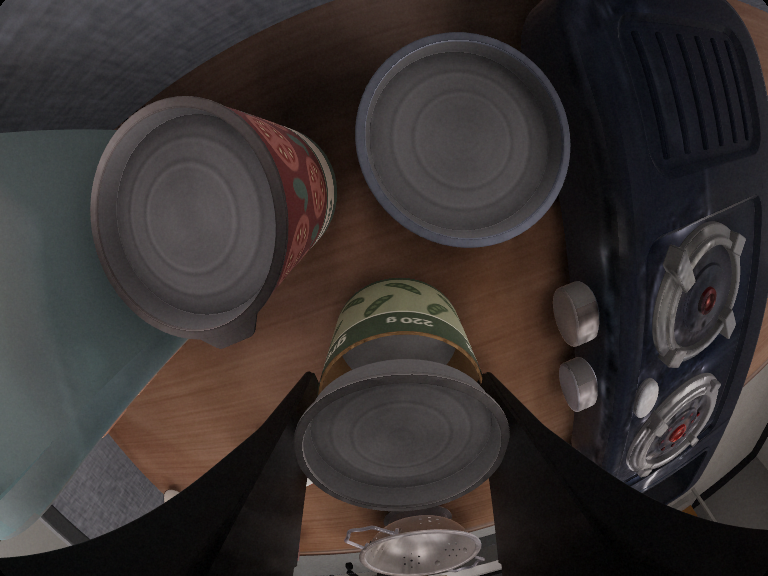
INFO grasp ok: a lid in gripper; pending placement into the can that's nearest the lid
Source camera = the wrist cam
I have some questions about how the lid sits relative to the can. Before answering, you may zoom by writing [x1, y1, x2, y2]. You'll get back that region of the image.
[230, 220, 550, 540]
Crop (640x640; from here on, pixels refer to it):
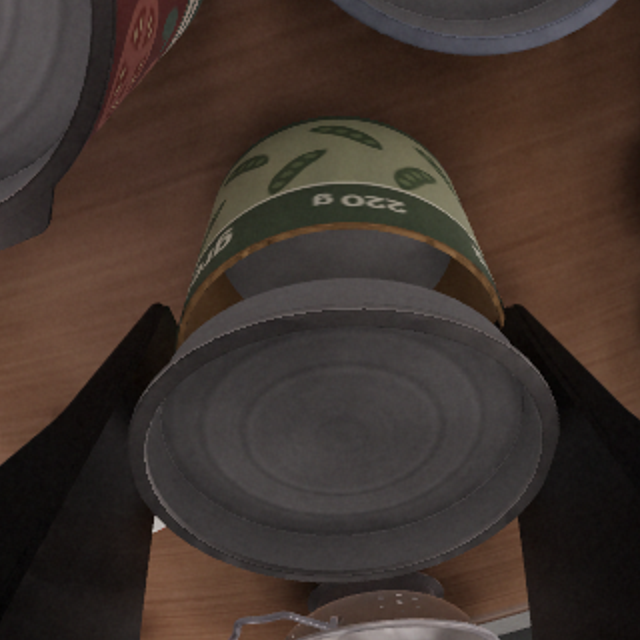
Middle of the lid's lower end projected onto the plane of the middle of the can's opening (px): (338, 348)
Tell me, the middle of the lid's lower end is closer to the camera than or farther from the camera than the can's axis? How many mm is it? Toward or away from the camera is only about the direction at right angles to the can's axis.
5.1 mm closer
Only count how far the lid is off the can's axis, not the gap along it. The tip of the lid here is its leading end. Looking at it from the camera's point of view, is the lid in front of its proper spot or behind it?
front
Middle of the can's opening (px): (344, 368)
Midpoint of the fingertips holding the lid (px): (332, 318)
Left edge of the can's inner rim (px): (183, 376)
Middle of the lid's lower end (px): (343, 427)
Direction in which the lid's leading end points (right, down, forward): [0.00, -0.37, 0.93]
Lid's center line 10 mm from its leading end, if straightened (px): (346, 475)
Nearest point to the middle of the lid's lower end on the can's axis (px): (350, 447)
